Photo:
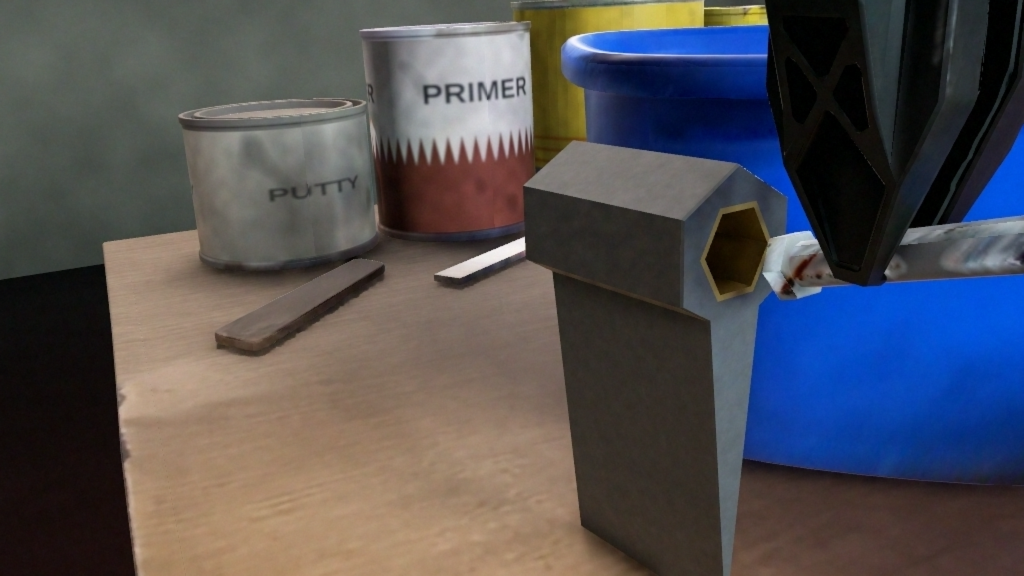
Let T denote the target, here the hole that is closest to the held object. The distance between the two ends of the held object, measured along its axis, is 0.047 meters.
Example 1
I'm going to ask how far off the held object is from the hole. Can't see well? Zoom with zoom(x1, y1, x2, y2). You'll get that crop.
zoom(584, 30, 1024, 470)
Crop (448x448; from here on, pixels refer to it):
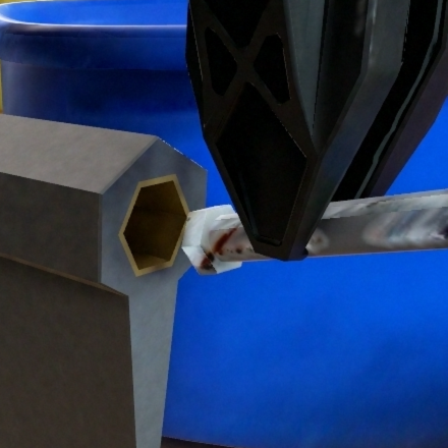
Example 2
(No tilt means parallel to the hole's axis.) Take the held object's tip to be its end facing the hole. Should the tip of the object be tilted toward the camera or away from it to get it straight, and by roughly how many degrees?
Toward the camera, 7°
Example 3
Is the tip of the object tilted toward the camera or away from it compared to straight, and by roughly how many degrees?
Away from the camera, 7°
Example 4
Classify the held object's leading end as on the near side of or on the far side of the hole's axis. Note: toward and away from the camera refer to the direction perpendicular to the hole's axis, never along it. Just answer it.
far side
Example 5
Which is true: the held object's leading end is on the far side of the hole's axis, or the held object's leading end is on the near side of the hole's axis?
far side
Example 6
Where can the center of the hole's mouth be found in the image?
[155, 225]
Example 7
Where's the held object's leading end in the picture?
[204, 240]
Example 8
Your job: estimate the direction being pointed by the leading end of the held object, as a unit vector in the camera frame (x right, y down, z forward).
[-0.53, 0.05, 0.85]
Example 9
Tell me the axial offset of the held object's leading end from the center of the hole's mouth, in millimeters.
8
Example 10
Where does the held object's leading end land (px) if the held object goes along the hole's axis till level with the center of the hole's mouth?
[165, 231]
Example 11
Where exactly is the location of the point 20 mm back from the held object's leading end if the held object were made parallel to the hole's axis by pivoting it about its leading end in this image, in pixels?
[317, 267]
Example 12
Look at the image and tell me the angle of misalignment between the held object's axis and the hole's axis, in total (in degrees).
16
